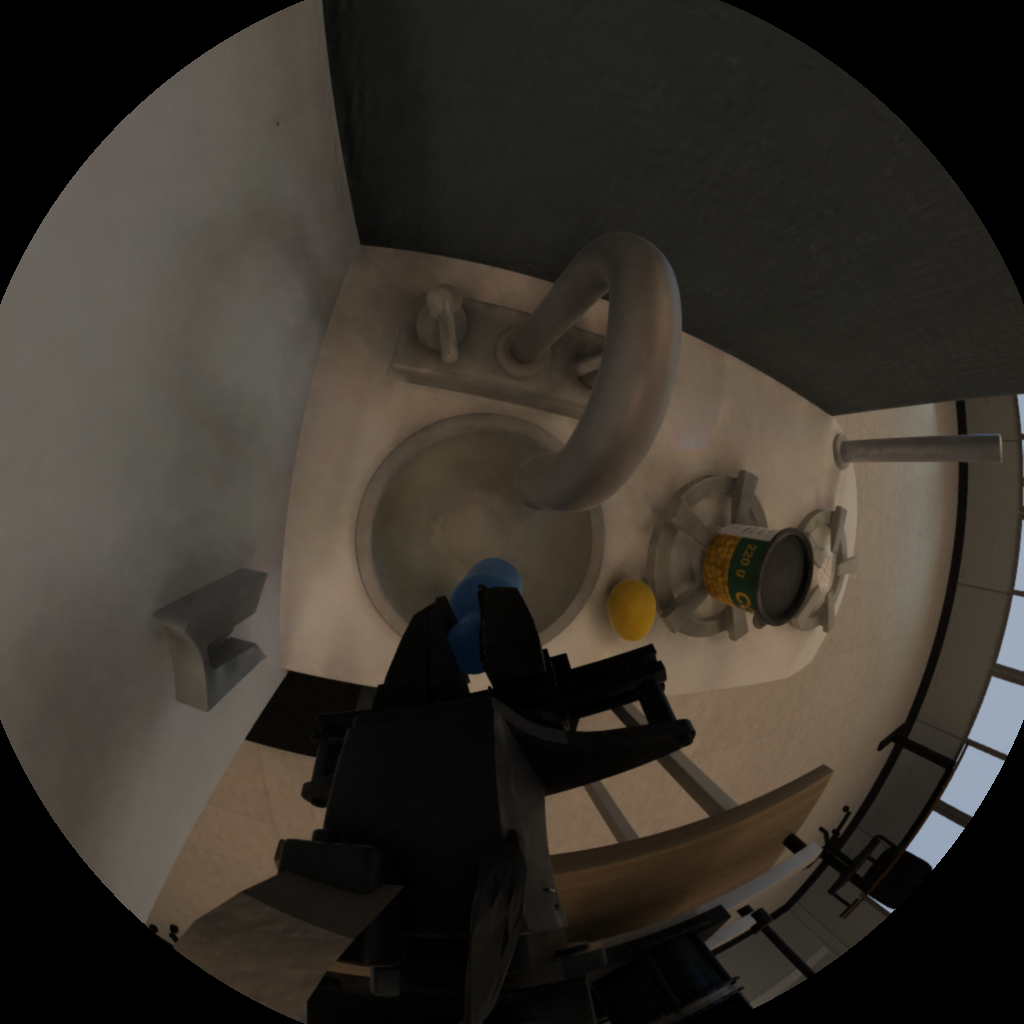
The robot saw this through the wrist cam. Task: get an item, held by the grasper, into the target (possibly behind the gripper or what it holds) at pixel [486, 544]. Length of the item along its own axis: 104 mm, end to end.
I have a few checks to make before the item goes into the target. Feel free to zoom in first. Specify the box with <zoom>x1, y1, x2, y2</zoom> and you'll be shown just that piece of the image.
<zoom>260, 370, 710, 820</zoom>
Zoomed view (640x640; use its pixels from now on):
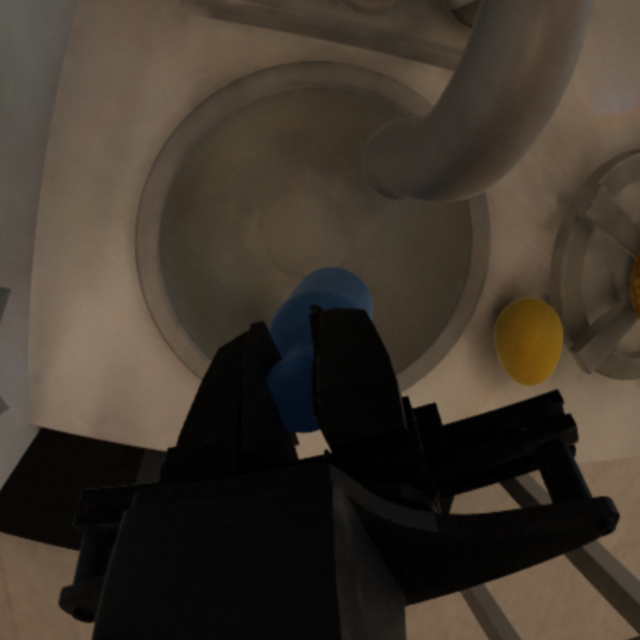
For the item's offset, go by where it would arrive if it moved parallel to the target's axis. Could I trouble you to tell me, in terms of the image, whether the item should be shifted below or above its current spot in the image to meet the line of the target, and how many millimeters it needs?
Above, 21 mm
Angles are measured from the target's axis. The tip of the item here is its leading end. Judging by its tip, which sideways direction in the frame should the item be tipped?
Left
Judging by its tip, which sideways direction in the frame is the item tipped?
Right
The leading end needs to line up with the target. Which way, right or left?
Left
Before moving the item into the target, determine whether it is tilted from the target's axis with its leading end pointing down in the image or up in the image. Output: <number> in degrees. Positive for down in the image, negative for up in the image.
4
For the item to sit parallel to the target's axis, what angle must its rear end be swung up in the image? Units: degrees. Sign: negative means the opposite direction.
-4
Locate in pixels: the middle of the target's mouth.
(322, 248)
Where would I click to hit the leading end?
(332, 306)
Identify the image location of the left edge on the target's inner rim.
(158, 251)
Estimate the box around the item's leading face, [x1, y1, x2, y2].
[292, 266, 372, 345]
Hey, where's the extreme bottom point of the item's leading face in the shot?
(332, 345)
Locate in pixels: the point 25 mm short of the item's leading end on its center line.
(327, 319)
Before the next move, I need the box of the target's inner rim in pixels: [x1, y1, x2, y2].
[159, 84, 472, 398]
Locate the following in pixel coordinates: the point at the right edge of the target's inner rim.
(472, 242)
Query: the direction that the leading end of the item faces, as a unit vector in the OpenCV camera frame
[0.02, 0.00, 1.00]
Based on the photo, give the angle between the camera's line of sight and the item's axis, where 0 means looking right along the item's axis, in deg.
12
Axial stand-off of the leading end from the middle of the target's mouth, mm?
Can't tell exactly from nearly end-on: probably 10 to 34 mm. A look from the side would settle it.
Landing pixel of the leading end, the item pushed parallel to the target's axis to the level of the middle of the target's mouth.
(324, 295)
